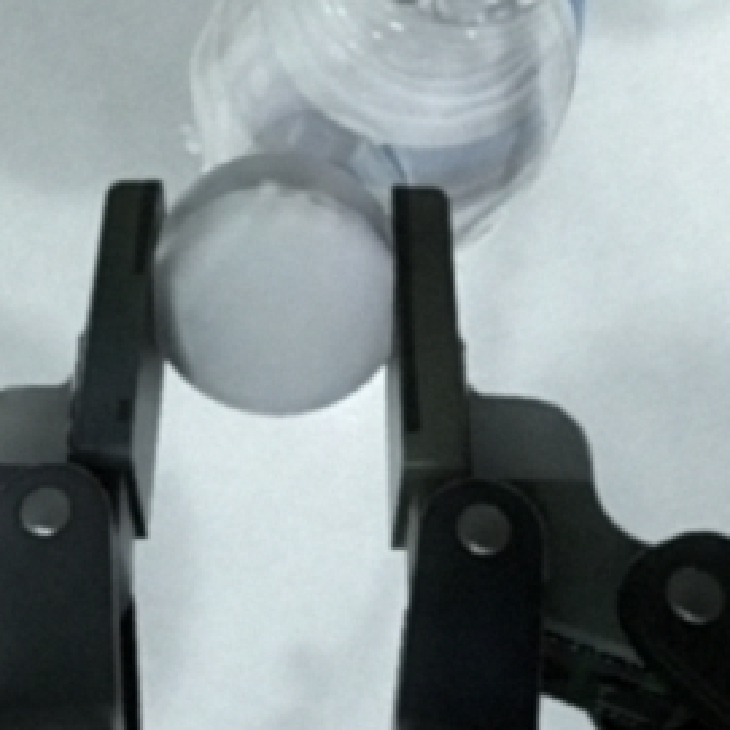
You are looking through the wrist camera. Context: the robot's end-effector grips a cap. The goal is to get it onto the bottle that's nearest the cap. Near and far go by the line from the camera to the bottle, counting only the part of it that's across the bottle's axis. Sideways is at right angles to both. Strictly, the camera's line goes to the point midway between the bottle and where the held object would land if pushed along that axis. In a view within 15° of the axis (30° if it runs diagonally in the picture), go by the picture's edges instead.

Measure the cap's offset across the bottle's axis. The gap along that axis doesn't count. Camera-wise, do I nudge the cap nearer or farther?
farther
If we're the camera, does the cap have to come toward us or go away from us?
away from us
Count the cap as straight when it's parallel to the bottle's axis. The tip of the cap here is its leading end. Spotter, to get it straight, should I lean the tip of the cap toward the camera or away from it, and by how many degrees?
Toward the camera, 9°
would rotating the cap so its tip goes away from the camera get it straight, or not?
no
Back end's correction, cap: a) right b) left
b
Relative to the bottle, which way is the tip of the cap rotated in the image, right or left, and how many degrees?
Left, 9 degrees
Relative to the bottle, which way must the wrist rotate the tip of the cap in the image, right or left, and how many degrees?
Right, 9 degrees
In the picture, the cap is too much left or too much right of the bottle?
Too much left
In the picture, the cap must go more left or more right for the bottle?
More right
